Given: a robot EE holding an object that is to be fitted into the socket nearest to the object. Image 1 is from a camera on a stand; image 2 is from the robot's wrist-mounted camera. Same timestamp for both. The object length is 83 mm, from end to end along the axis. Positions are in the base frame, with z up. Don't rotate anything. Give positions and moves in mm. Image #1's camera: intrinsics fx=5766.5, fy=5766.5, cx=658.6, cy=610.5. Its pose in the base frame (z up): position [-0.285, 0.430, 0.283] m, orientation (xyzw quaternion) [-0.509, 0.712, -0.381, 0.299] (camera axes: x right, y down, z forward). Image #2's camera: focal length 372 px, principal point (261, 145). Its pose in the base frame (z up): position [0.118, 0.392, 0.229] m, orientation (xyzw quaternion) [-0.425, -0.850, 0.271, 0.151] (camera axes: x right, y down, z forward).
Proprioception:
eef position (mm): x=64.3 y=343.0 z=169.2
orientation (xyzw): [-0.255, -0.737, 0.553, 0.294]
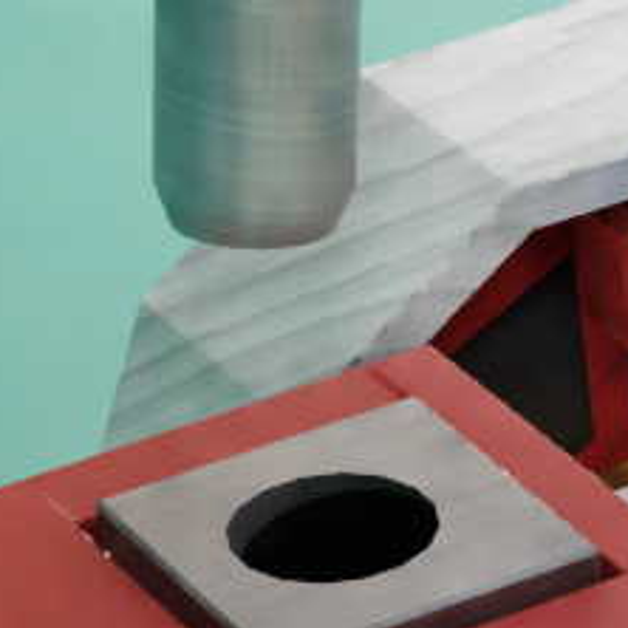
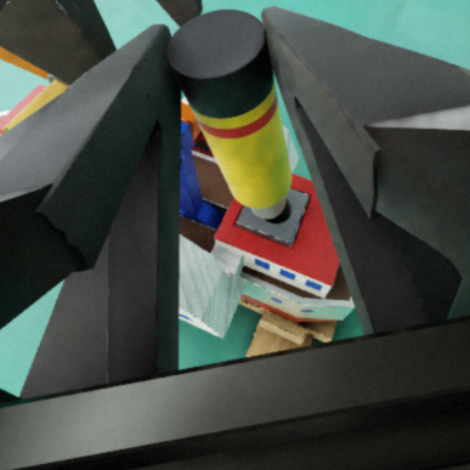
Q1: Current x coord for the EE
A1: 64.3
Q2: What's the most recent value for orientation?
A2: [-0.255, -0.737, 0.553, 0.294]
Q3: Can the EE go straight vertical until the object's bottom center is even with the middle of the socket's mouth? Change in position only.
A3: x=0.0 y=0.0 z=-19.8
